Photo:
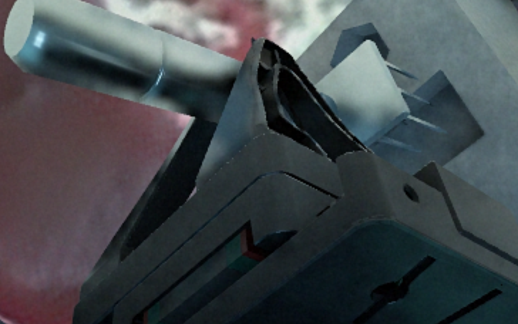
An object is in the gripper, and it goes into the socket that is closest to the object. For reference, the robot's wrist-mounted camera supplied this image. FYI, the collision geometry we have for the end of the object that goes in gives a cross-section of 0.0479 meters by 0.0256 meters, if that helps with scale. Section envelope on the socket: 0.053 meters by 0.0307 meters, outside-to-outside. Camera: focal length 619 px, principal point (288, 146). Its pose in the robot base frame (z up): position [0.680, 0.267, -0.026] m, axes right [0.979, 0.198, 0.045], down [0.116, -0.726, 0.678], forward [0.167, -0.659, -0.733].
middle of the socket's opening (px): (411, 142)
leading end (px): (383, 142)
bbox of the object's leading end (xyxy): [328, 78, 448, 203]
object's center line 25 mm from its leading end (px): (341, 128)
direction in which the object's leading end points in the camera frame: [0.68, 0.18, 0.71]
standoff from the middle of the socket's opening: 19.0 mm
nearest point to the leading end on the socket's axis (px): (384, 141)
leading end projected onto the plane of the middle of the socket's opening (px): (410, 142)
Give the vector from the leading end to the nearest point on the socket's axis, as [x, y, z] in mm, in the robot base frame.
[0.1, 0.3, -0.1]
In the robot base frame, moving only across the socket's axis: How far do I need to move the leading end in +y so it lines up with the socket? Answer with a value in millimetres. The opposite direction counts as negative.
0.3
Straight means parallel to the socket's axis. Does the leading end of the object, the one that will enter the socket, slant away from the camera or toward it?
toward
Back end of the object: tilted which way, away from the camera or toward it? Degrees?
Away from the camera, 1.9°
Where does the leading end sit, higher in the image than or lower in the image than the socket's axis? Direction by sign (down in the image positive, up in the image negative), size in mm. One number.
0.2
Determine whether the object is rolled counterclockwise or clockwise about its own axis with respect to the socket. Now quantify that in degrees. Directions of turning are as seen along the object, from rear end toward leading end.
1.1° clockwise
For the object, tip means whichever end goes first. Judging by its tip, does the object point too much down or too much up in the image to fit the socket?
down
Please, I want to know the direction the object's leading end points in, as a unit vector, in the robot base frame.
[0.80, -0.46, -0.37]
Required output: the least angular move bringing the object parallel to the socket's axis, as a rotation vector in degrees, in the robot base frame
[6, 7, 4]
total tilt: 9.8°
